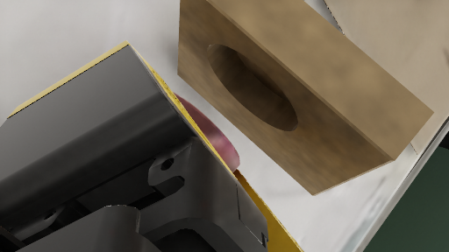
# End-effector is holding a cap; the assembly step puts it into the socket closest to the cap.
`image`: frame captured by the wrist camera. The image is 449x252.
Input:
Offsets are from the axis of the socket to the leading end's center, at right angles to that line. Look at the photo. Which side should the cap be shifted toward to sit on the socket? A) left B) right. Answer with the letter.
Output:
B
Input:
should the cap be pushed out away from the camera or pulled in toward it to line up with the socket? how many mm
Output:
pulled in toward the camera, 5.2 mm
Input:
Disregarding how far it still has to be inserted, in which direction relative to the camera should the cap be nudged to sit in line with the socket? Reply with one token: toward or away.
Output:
toward
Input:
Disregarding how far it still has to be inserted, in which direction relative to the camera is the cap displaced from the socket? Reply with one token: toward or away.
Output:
away
